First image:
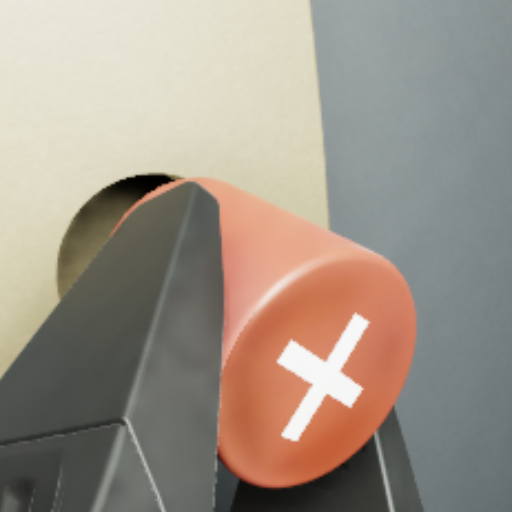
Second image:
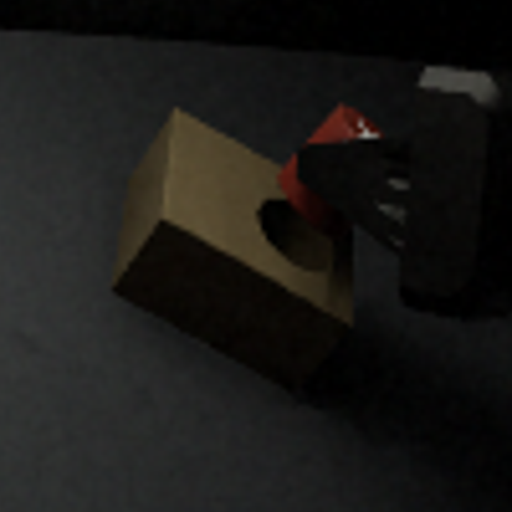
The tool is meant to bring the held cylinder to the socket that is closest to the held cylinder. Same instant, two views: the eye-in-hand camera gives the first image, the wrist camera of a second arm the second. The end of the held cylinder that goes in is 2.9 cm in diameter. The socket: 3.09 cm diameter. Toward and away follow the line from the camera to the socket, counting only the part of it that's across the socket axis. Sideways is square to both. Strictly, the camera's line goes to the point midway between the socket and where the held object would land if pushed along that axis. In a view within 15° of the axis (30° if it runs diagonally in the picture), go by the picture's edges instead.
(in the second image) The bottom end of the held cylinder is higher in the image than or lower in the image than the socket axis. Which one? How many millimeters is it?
2 mm higher
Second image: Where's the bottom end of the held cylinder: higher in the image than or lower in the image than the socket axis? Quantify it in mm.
2 mm higher
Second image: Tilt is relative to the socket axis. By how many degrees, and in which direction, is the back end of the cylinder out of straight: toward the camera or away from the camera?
14.0°, away from the camera
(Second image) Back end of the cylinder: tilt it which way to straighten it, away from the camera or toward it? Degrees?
Toward the camera, 14.0°
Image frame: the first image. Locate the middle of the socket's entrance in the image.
(154, 272)
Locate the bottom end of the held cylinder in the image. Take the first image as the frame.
(185, 275)
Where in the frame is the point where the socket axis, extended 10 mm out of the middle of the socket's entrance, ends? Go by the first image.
(173, 287)
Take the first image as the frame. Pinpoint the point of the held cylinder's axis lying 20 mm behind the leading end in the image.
(267, 332)
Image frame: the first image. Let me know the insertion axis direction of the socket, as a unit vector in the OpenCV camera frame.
[-0.29, -0.23, 0.93]
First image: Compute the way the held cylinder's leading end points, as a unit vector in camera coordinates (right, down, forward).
[-0.48, -0.36, 0.80]
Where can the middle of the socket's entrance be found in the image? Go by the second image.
(296, 234)
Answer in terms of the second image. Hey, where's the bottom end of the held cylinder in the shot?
(308, 206)
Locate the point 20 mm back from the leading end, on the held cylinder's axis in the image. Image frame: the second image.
(348, 163)
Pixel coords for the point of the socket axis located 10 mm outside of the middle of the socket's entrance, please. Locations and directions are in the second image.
(311, 214)
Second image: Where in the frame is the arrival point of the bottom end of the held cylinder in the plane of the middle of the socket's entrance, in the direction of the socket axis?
(292, 228)
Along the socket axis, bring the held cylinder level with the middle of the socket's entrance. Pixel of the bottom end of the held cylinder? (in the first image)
(164, 261)
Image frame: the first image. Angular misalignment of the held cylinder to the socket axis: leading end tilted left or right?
left
